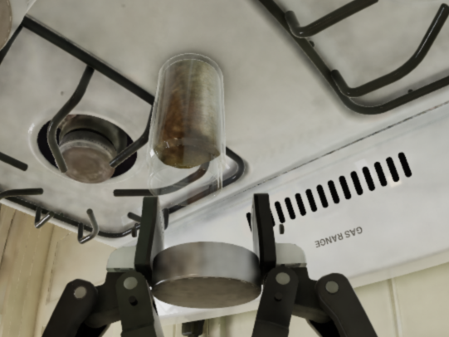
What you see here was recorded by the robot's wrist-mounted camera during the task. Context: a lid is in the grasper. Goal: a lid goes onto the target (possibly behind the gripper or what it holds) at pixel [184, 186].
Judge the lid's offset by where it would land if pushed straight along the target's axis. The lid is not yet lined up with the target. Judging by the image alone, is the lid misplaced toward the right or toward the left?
Toward the right
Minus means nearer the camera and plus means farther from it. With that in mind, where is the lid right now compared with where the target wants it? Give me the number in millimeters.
-13.8 mm
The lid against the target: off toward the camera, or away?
toward the camera
